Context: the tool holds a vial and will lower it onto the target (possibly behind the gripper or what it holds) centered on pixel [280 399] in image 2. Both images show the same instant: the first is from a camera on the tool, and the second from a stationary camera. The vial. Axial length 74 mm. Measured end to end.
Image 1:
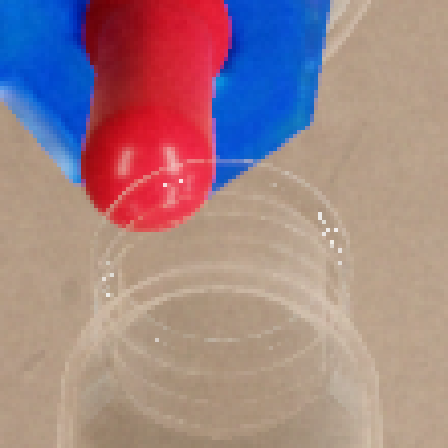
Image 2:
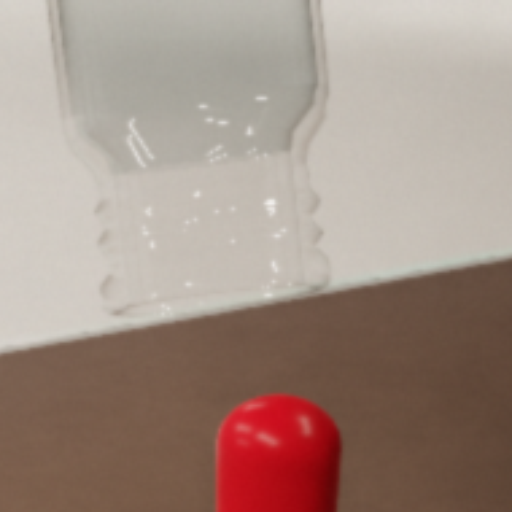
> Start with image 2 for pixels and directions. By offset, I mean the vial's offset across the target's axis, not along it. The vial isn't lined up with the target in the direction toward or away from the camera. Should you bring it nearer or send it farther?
Farther

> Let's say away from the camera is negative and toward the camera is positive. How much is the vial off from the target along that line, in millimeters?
+2.8 mm

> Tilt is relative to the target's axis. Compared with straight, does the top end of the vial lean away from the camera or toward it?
away

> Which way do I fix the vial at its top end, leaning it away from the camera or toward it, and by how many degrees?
Toward the camera, 11.5°

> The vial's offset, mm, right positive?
-6.7 mm

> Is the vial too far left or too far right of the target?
left
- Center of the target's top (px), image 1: [145, 188]
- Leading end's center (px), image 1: [221, 257]
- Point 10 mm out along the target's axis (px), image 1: [142, 233]
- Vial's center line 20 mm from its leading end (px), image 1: [219, 408]
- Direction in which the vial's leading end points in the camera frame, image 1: [0.02, -0.70, 0.71]
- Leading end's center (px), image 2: [216, 301]
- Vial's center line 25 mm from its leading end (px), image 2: [188, 53]
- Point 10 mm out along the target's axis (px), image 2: [284, 305]
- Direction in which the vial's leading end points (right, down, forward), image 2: [0.14, 0.98, 0.13]
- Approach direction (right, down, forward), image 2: [0.03, 0.94, 0.35]
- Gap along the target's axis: 11.1 mm
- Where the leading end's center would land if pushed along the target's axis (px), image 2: [213, 405]
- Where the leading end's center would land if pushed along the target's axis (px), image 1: [221, 206]

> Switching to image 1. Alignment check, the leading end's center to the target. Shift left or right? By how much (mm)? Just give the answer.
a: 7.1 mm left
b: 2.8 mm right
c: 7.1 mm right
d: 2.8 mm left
a

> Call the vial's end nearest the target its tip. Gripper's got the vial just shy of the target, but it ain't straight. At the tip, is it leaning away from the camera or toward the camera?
Toward

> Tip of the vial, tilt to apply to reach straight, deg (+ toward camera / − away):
-14.1°
